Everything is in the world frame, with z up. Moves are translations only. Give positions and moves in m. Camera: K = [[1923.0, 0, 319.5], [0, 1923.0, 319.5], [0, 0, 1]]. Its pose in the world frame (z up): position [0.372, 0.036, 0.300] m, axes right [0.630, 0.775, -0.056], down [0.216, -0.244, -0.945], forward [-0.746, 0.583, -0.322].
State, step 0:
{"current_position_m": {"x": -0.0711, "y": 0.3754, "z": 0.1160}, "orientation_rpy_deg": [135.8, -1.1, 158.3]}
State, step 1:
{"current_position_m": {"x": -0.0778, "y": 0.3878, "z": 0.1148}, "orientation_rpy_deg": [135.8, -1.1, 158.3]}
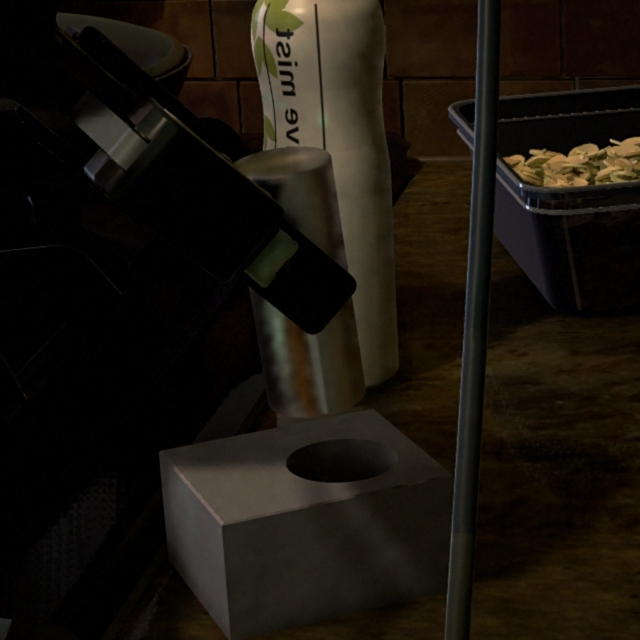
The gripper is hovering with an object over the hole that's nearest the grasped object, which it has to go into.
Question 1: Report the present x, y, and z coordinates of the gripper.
{"x": -0.0778, "y": 0.3878, "z": 0.1148}

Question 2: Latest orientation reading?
[135.8, -1.1, 158.3]

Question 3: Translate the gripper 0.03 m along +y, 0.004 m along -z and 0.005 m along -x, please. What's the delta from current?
{"x": -0.0050, "y": 0.0300, "z": -0.0040}

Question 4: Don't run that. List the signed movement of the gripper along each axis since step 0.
{"x": -0.0067, "y": 0.0124, "z": -0.0012}

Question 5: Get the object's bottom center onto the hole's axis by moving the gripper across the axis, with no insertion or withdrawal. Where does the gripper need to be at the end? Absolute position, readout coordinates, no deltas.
{"x": -0.0721, "y": 0.3918, "z": 0.1148}
